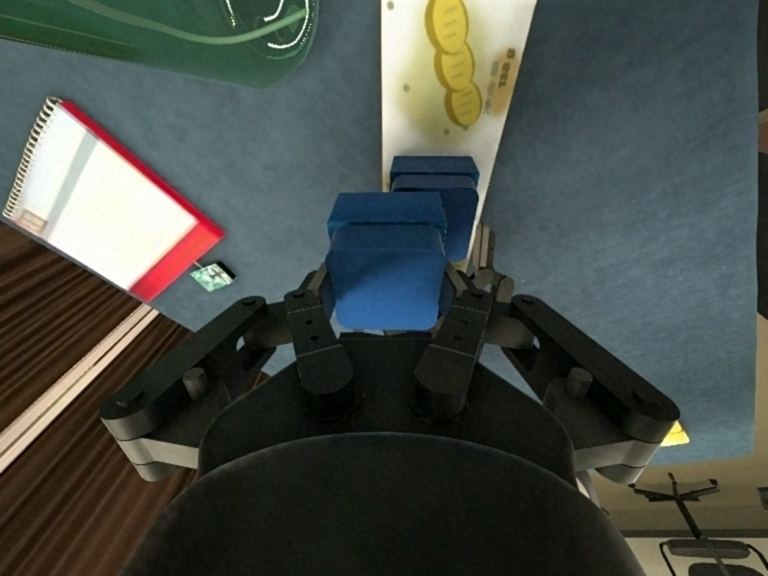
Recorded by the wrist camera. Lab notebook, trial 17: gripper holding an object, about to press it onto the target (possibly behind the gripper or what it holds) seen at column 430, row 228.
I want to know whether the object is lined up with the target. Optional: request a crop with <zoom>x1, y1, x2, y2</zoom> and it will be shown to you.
<zoom>240, 130, 530, 420</zoom>
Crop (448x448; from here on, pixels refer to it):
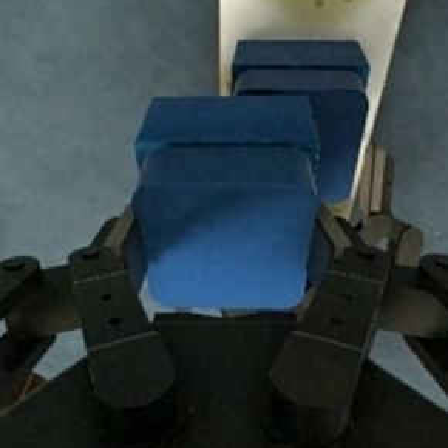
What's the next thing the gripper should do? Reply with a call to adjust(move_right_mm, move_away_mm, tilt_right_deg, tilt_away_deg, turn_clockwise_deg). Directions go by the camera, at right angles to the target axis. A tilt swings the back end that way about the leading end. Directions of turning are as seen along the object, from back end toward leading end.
adjust(29.4, -2.0, -4, -1, 0)
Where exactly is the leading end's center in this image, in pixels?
[229, 164]
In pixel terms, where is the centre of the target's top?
[294, 151]
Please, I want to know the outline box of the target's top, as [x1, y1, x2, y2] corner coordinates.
[230, 87, 374, 206]
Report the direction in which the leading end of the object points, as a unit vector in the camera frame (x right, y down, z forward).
[0.04, -0.67, 0.74]
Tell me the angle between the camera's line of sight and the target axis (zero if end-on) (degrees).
29°
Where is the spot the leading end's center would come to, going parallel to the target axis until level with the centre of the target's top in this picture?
[231, 152]
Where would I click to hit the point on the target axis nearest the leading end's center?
[295, 163]
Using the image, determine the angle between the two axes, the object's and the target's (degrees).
4°
